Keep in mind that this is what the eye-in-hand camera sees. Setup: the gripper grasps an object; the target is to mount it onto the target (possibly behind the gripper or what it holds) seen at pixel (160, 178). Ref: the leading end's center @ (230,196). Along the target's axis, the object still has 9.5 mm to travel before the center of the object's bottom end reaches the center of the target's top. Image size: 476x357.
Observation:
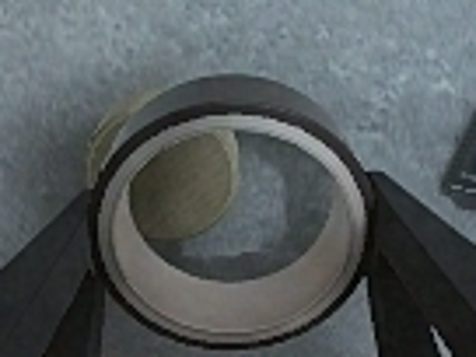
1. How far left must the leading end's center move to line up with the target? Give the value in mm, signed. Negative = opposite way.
14.0
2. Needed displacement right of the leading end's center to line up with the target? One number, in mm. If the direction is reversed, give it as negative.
-14.0
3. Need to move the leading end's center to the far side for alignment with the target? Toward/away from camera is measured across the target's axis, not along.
Yes
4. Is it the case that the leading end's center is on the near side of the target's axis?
Yes
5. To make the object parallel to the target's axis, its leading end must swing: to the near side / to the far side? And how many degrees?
Near side, 1.1 degrees
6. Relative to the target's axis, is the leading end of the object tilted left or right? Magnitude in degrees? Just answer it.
Right, 0.3 degrees
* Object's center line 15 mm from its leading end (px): (232,234)
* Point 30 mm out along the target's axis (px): (145,255)
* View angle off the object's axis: 25.9 degrees
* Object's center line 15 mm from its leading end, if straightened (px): (232,236)
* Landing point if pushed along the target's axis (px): (230,175)
